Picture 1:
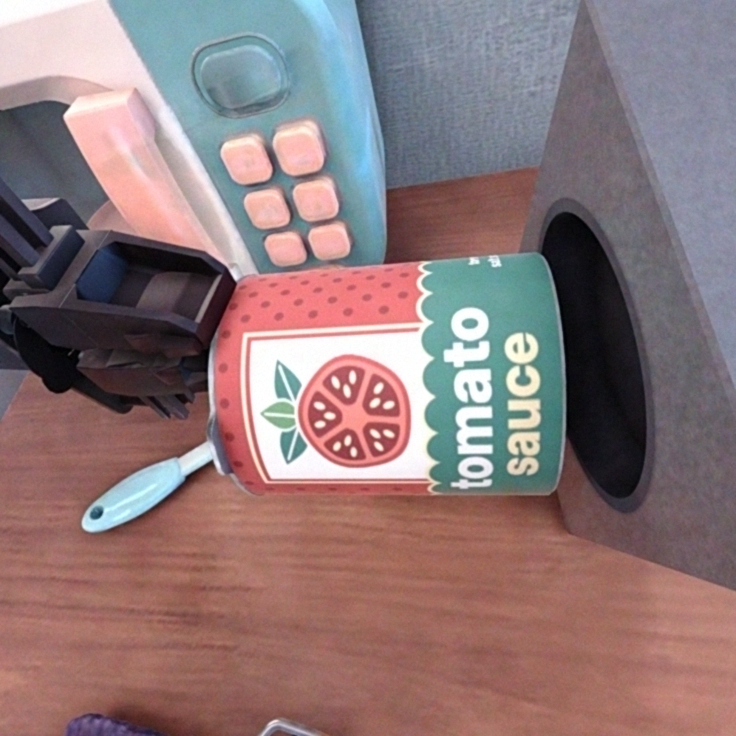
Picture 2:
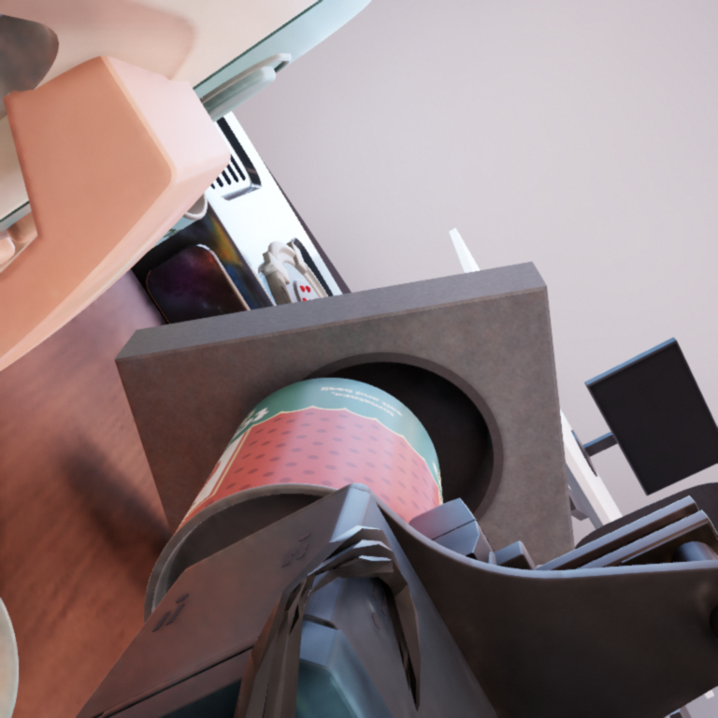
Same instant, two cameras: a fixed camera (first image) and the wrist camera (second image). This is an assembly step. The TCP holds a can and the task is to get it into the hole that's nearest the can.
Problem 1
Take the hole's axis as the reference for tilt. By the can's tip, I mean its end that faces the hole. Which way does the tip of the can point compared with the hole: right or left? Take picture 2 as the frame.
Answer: Right
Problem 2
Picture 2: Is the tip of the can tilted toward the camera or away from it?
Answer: away
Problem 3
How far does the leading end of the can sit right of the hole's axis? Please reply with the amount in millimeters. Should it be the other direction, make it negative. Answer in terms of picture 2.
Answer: -15.2
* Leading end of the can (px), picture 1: [540, 373]
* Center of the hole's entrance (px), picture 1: [580, 355]
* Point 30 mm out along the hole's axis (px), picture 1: [457, 378]
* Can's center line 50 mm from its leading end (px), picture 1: [362, 380]
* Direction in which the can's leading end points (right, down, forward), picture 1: [0.98, -0.04, -0.18]
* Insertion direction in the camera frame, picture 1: [0.97, -0.19, -0.13]
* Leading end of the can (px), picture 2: [332, 480]
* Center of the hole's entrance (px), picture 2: [383, 463]
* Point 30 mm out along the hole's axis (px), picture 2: [383, 517]
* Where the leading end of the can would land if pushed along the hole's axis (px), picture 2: [333, 468]
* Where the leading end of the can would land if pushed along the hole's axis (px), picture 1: [566, 368]
